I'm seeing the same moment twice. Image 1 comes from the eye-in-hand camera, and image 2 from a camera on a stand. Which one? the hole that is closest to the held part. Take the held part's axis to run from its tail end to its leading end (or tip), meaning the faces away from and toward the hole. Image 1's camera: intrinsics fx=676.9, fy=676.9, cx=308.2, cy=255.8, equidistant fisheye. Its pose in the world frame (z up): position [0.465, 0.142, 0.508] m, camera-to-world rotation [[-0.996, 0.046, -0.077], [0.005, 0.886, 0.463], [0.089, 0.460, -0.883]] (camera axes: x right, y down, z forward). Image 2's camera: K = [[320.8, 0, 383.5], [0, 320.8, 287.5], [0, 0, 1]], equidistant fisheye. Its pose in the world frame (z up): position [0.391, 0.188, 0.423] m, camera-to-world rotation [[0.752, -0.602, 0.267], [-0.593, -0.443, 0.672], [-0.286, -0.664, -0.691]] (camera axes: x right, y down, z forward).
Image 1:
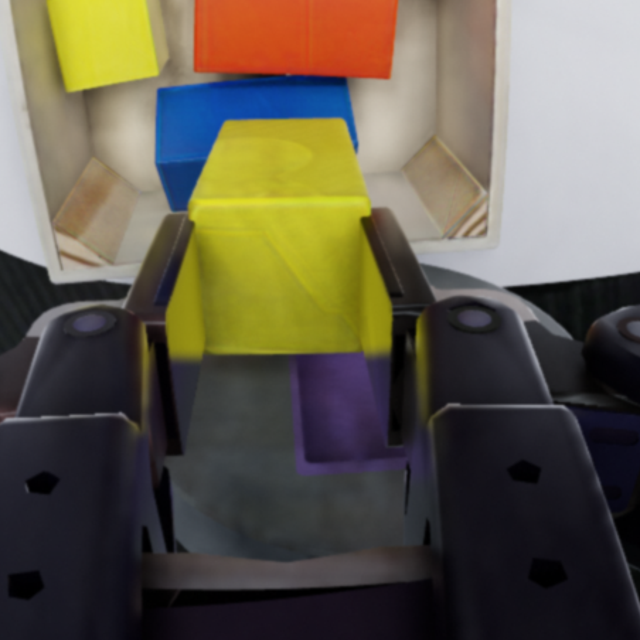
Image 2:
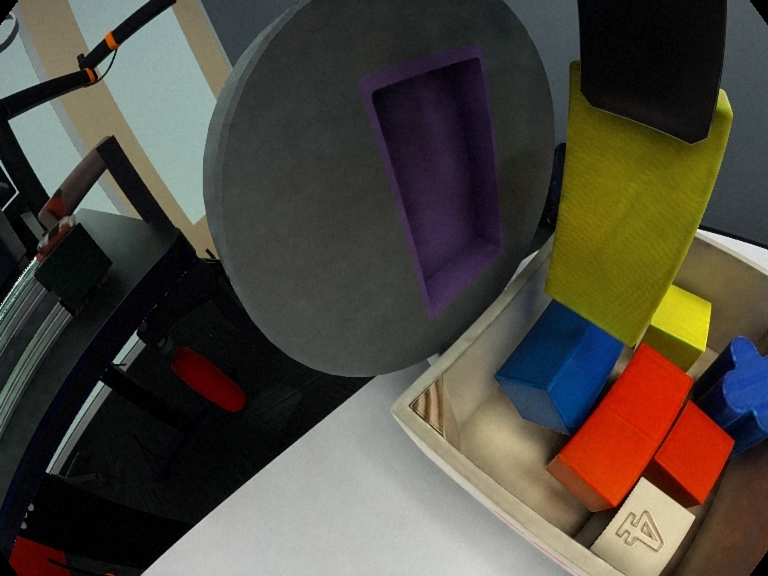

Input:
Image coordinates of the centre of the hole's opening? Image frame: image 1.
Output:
(367, 366)
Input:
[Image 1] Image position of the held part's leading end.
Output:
(285, 282)
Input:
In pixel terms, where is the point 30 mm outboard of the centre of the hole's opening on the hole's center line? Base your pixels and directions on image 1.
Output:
(372, 254)
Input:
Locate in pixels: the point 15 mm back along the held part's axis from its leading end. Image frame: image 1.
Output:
(283, 216)
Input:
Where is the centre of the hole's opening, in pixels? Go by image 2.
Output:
(456, 191)
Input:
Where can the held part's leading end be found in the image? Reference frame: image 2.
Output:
(583, 176)
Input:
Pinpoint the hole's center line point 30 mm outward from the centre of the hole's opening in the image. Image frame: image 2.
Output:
(563, 233)
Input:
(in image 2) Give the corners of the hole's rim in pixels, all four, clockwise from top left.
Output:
(369, 91), (479, 56), (500, 250), (431, 311)
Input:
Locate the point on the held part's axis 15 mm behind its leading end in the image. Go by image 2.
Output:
(639, 201)
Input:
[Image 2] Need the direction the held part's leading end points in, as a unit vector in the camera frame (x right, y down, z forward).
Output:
[-0.61, -0.48, 0.63]
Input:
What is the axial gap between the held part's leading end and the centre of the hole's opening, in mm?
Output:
26 mm
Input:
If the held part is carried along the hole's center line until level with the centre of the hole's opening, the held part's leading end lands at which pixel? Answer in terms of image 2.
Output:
(498, 152)
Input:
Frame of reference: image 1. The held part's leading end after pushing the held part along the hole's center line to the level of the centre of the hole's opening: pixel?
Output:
(287, 379)
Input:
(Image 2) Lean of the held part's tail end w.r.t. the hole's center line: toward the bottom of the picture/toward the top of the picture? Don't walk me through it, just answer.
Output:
down
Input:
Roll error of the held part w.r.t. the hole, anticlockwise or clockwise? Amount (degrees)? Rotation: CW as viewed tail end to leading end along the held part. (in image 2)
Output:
clockwise, 3°
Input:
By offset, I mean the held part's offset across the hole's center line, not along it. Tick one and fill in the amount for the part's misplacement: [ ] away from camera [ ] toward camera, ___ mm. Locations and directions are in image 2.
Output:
Away from camera, 14 mm
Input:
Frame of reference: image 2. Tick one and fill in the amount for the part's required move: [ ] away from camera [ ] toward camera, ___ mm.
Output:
Toward camera, 14 mm
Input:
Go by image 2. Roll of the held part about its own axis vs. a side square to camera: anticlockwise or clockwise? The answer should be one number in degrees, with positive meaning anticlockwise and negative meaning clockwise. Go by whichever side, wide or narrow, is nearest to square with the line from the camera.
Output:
+27
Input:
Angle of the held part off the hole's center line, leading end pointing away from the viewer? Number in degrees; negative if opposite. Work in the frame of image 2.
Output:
-2
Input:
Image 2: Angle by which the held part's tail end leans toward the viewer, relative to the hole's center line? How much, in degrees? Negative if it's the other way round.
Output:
-2
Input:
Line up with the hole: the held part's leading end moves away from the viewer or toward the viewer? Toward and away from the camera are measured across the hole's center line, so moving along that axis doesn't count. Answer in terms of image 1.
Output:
away
